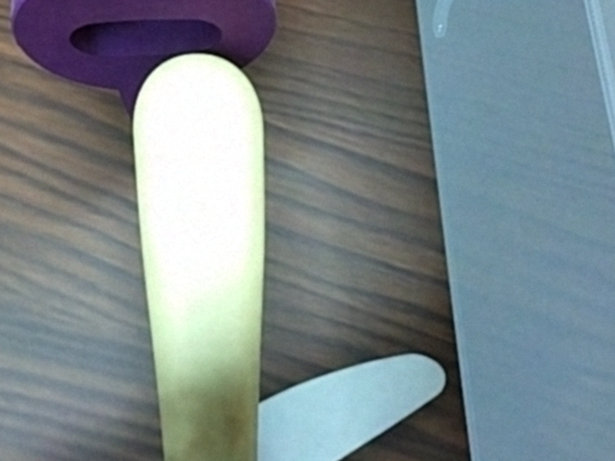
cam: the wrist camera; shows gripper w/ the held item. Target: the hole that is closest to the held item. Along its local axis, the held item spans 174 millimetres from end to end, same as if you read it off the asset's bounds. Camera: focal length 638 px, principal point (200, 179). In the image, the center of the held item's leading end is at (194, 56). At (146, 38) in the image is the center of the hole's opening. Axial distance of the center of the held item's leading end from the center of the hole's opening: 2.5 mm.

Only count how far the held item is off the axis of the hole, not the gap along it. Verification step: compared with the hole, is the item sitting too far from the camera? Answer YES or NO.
YES

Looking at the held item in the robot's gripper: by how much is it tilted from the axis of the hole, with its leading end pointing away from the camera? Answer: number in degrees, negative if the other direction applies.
1

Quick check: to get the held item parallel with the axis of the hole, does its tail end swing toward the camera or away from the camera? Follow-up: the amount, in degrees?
Away, 1°

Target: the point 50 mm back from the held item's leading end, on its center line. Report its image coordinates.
(208, 342)

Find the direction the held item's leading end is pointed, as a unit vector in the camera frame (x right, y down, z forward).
[-0.05, -0.96, 0.29]

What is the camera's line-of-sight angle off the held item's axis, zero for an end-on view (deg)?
62°

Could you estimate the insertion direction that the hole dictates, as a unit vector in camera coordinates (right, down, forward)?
[-0.05, -0.96, 0.28]

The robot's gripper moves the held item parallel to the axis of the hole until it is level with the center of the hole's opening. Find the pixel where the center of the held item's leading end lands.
(194, 44)

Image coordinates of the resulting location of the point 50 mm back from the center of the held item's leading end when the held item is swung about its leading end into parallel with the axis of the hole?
(211, 342)
